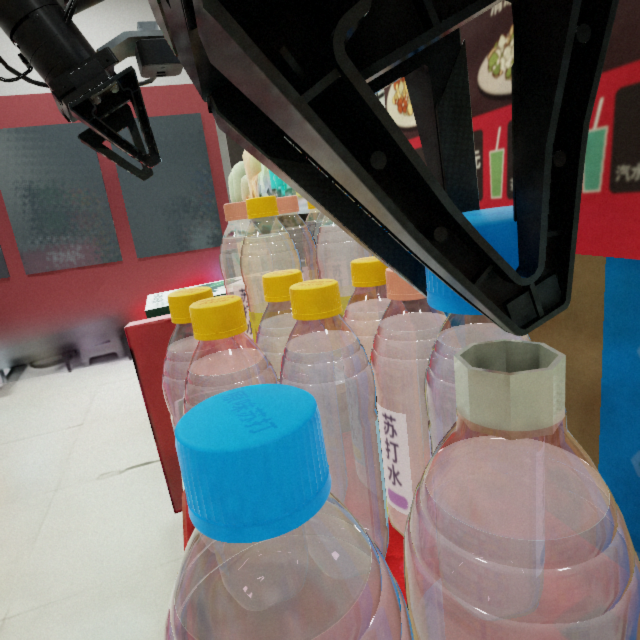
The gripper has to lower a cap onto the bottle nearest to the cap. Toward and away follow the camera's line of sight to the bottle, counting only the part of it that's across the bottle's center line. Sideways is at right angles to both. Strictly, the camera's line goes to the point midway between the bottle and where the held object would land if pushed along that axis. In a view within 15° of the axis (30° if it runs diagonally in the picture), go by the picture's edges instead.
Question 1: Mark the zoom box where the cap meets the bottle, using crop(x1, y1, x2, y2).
crop(340, 170, 590, 420)
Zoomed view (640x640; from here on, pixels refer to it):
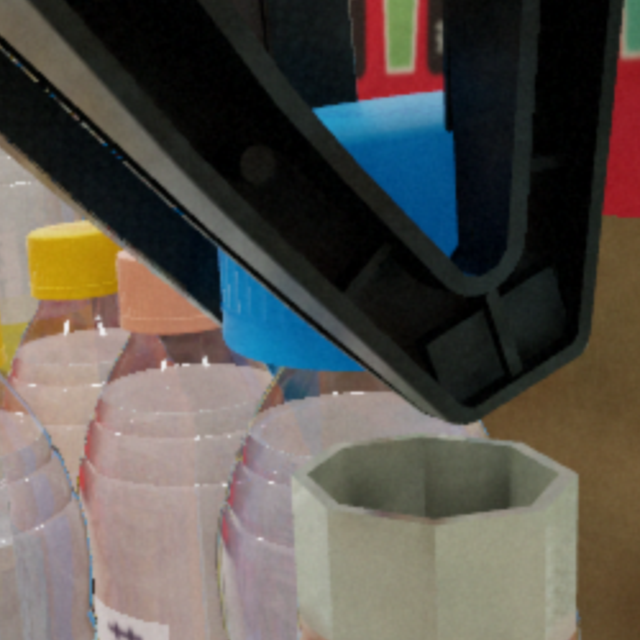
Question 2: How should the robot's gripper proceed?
Tilt the cap's top 2 degrees away from the camera, pivoting on its lower end. Shift the cap 3 mm right. Then push it straight on.
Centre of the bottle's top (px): (427, 474)
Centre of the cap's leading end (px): (391, 320)
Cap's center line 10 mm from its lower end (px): (384, 216)
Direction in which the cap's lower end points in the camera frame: [0.17, 0.95, 0.28]
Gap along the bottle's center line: 16 mm
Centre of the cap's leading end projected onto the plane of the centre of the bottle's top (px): (395, 472)
